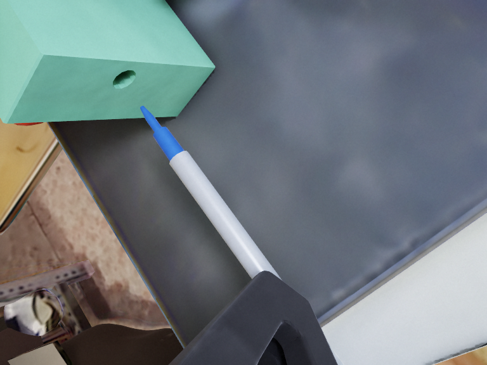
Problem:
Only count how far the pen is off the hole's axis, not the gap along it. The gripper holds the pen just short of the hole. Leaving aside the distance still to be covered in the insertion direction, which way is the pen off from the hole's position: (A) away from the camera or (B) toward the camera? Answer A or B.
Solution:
B

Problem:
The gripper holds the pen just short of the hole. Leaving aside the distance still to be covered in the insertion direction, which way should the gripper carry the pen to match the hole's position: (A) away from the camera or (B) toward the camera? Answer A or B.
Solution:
A

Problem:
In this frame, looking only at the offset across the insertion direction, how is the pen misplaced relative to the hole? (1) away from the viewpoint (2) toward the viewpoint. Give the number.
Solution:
2
